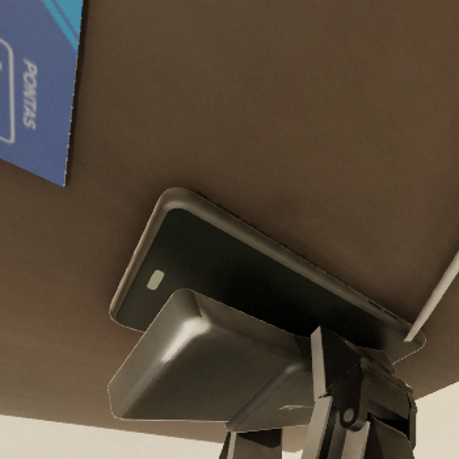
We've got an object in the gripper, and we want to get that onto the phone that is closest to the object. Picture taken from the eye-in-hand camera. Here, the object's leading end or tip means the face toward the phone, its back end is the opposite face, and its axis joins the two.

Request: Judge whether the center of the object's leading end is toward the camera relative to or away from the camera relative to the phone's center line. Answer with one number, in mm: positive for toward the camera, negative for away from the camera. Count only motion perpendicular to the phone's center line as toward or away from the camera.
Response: -0.4

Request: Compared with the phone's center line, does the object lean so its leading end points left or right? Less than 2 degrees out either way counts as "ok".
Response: left

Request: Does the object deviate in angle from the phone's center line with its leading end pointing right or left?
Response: left

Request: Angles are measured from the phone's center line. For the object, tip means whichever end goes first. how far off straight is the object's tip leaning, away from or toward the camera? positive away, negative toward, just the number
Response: -2.6°

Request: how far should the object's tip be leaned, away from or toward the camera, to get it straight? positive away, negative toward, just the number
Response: +2.6°

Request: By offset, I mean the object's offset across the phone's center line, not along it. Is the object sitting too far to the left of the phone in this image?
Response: Yes

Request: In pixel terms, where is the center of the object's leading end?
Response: (276, 370)

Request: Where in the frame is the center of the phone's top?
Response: (292, 335)

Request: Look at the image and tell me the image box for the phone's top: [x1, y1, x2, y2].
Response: [104, 190, 431, 393]

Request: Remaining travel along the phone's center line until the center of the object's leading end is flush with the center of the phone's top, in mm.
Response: 19.1 mm

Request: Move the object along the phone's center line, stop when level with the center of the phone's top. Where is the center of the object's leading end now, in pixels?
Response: (273, 337)

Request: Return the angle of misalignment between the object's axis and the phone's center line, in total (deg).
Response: 16.0 degrees
